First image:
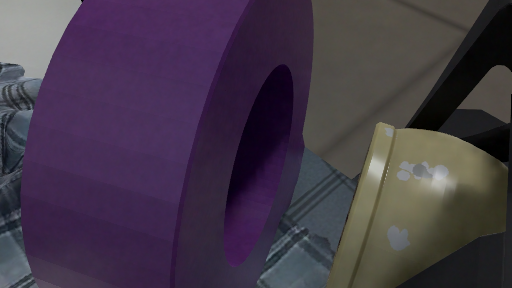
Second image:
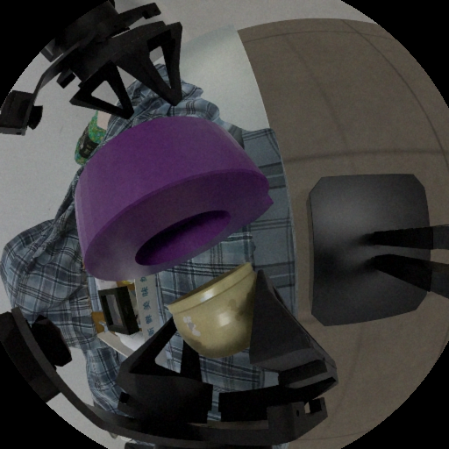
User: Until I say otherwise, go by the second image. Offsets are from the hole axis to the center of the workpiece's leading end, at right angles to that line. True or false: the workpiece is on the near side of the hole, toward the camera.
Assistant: False
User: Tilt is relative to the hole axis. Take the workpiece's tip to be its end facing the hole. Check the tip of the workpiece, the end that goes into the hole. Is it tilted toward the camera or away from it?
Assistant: Toward the camera
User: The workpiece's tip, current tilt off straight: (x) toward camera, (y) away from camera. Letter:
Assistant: x
